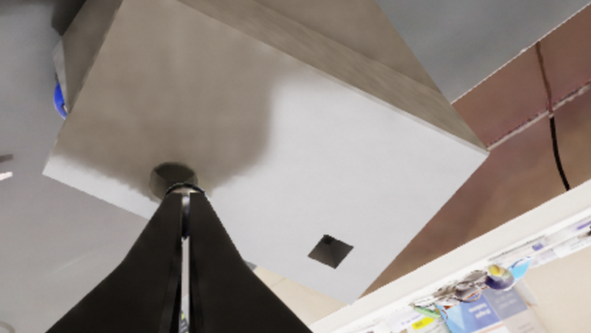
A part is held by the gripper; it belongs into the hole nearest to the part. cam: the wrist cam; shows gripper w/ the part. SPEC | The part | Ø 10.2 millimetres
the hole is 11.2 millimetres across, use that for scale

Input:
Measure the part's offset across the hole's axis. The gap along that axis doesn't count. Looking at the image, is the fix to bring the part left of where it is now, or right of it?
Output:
The fix is to bring it left.
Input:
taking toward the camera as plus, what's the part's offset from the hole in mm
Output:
-2.4 mm
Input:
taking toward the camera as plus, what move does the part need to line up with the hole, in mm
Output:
+2.4 mm
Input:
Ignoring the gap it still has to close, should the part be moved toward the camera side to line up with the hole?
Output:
Yes
